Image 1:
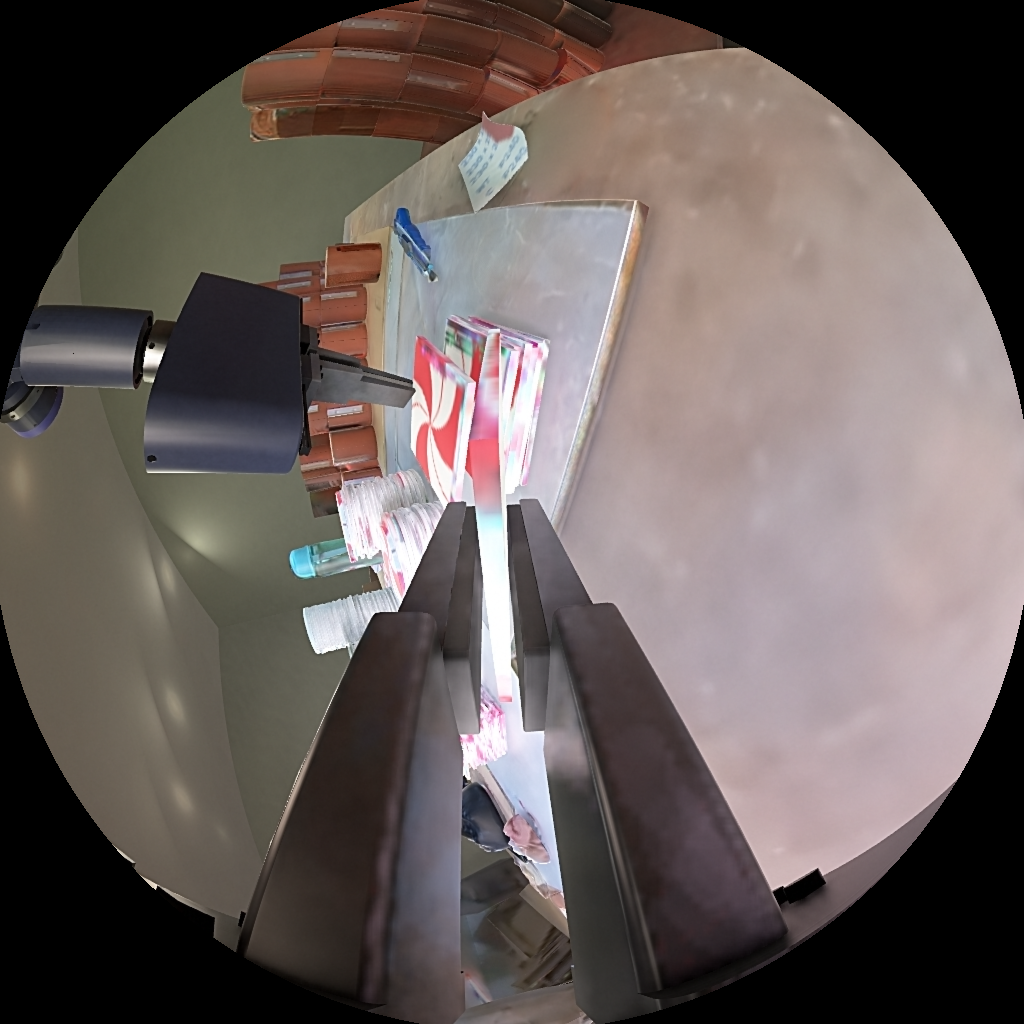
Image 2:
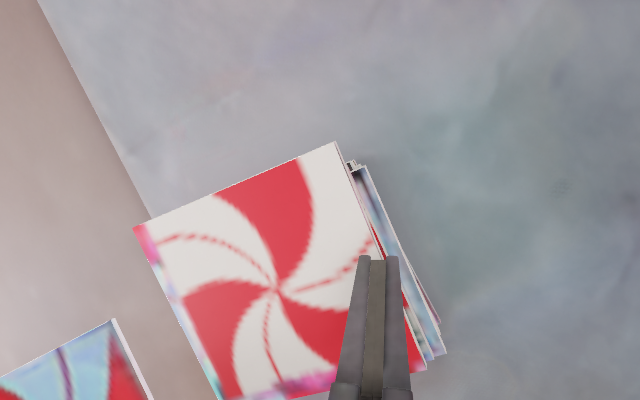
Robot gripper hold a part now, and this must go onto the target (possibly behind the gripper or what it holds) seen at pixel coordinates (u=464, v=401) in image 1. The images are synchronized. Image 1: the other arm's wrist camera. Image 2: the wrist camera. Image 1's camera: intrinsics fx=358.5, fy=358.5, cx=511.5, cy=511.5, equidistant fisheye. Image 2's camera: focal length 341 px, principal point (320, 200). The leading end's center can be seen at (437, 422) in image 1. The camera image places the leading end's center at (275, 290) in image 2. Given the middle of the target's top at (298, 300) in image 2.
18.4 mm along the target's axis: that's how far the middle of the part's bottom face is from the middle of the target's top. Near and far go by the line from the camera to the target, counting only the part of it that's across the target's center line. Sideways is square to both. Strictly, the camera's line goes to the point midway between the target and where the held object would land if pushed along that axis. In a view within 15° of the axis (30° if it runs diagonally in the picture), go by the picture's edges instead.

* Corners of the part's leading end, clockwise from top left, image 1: (422, 335), (476, 382), (458, 521), (415, 446)
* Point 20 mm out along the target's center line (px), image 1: (437, 403)
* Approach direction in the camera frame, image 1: [0.86, -0.21, 0.47]
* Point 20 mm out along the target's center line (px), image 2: (286, 323)
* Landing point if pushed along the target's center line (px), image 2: (287, 273)
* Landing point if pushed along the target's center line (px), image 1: (462, 419)

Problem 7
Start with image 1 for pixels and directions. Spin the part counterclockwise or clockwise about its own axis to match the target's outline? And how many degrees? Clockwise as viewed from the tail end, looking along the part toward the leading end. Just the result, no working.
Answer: 2° counterclockwise

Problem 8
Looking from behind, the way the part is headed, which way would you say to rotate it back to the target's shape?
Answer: Counterclockwise.

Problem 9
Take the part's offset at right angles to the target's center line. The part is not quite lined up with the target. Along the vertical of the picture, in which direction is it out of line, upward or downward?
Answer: Downward

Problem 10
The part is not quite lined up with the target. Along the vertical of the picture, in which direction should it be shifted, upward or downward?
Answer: Upward

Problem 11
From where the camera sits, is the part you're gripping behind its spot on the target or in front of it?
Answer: Behind

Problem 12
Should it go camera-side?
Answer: Yes.

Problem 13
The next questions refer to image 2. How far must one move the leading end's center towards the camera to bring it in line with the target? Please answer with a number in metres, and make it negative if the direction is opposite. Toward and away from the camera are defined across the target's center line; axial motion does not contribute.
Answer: -0.010

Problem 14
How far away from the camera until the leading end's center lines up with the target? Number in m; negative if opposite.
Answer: 0.010
